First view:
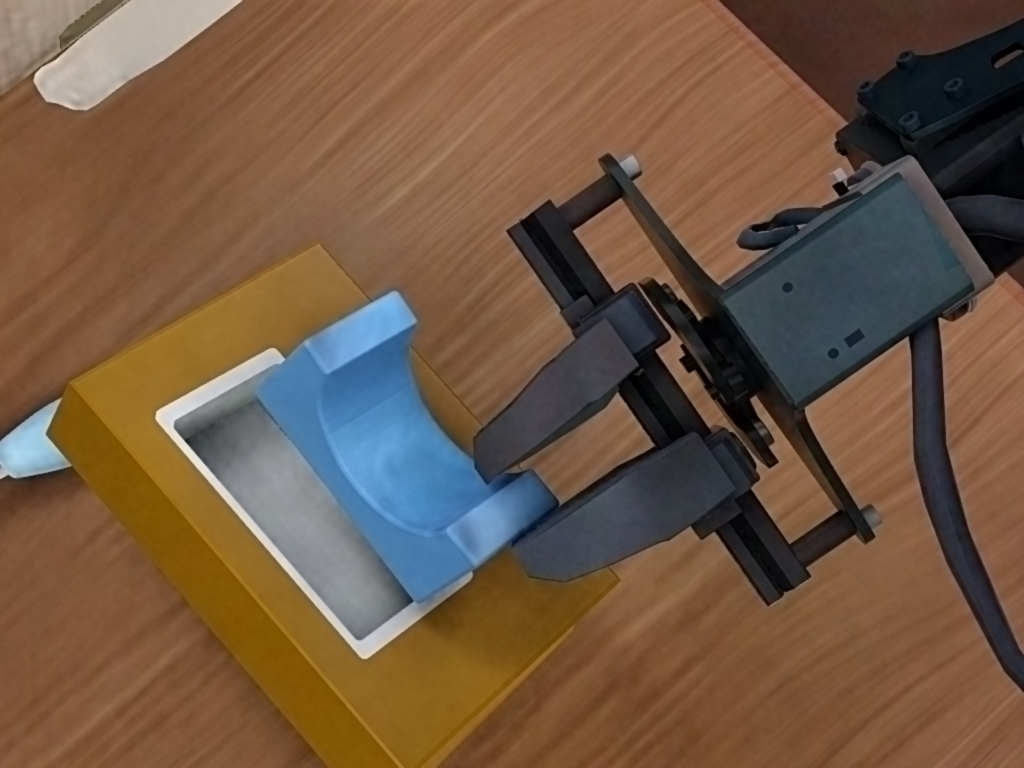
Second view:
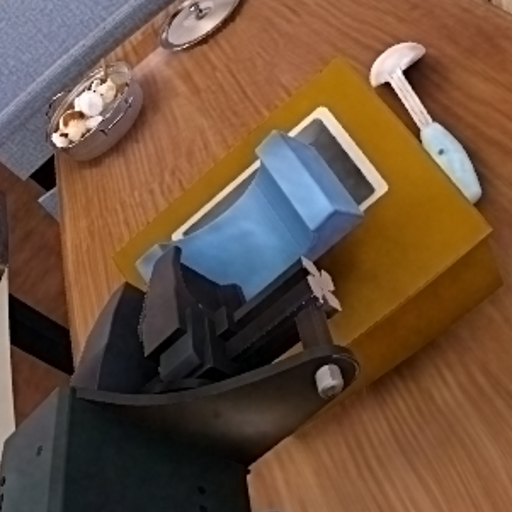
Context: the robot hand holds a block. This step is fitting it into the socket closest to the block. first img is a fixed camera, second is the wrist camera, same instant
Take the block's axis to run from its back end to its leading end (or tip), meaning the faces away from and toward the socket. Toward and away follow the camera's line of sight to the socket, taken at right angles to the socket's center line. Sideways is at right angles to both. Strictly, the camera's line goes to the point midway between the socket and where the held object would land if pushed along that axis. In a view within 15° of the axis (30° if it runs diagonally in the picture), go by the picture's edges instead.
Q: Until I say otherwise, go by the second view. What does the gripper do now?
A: Tilt the block's back end 5° toward the top of the picture and 5° nearer to the camera, pivoting on its leading end. Shift the block 9.9 mm toward the top of the picture and 5.2 mm further from the camera. Then push it straight in.
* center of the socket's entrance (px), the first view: [316, 496]
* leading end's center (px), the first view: [377, 470]
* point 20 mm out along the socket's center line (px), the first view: [347, 457]
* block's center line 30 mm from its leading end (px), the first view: [436, 420]
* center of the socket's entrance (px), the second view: [274, 213]
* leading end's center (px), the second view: [270, 242]
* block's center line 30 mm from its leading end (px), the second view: [230, 241]
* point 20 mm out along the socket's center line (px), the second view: [257, 206]
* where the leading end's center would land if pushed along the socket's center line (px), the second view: [279, 244]
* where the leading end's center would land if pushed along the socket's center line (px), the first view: [359, 493]
